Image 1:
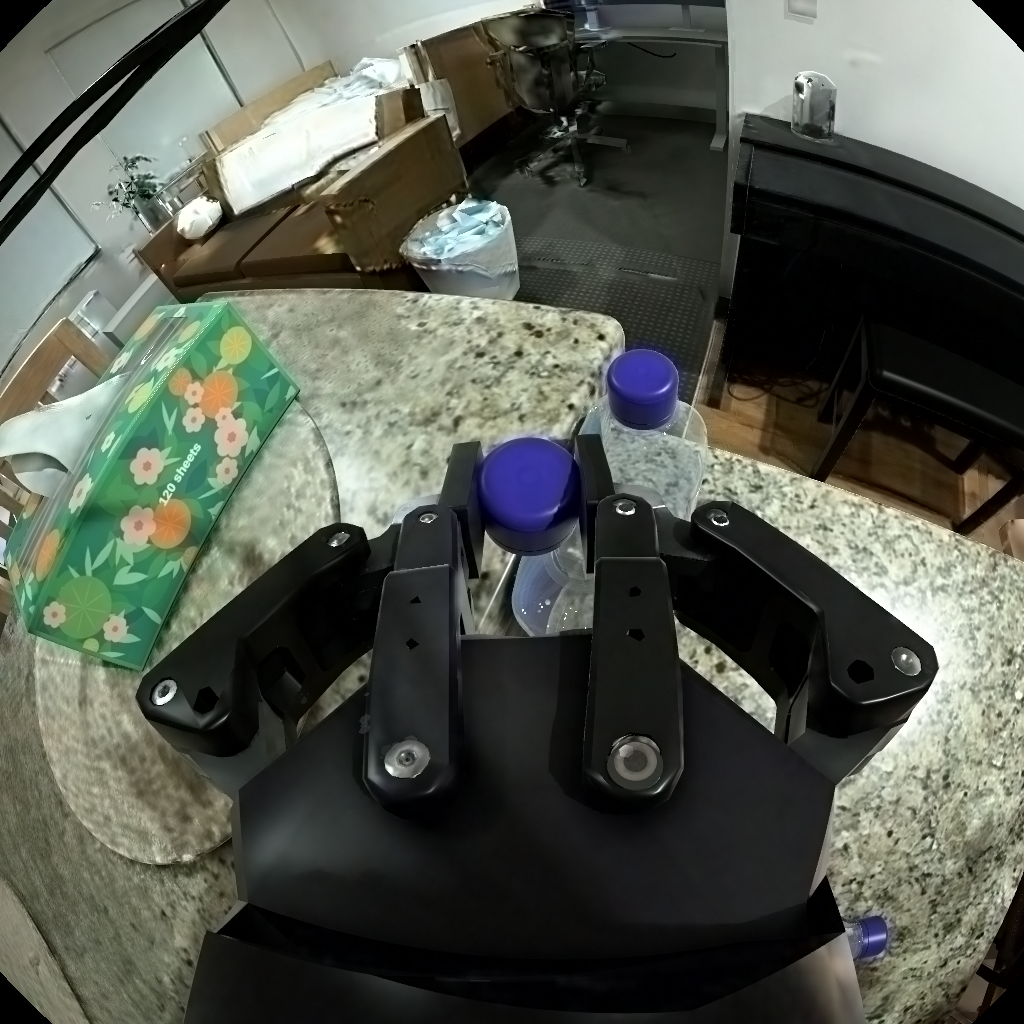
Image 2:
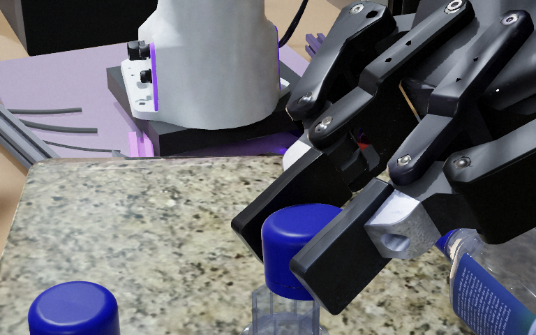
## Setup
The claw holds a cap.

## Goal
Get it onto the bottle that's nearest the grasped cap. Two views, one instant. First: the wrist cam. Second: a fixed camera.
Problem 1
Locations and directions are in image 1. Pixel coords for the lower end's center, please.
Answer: [529, 511]
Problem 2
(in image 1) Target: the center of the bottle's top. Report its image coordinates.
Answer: [582, 529]
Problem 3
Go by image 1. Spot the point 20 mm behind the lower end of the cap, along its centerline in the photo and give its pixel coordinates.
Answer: [528, 477]
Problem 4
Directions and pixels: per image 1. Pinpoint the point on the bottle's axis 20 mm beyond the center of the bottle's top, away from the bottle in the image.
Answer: [577, 501]
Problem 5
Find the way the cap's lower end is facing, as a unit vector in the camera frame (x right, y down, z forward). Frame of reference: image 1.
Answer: [0.04, 0.45, 0.89]
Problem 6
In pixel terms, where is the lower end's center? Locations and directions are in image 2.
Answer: [311, 278]
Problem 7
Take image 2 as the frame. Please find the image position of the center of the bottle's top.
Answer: [285, 298]
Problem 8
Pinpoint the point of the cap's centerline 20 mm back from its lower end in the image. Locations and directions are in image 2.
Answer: [307, 219]
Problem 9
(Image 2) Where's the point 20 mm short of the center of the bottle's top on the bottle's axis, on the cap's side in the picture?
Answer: [286, 249]
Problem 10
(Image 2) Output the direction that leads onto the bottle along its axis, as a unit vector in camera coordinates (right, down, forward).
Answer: [-0.01, 0.87, 0.49]
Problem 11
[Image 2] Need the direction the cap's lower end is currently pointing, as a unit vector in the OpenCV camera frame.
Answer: [0.08, 0.93, 0.35]
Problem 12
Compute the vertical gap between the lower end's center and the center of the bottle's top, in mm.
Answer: 18 mm
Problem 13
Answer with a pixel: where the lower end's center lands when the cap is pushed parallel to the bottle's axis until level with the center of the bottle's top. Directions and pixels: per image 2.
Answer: [310, 322]
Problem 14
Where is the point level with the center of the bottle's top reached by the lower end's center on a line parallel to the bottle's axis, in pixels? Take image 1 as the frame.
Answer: [539, 534]
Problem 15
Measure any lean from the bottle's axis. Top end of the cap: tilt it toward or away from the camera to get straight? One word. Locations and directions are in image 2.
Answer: toward
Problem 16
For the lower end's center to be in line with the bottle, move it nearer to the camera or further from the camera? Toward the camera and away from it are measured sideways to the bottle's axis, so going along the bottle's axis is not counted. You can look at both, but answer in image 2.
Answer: further
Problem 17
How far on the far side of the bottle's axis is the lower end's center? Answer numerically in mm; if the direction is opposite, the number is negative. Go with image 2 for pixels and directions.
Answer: -12
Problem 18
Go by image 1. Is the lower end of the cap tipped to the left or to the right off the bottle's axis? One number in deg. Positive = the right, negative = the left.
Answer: -10
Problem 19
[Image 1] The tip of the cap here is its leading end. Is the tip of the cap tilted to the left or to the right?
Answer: The tip is tilted to the left.
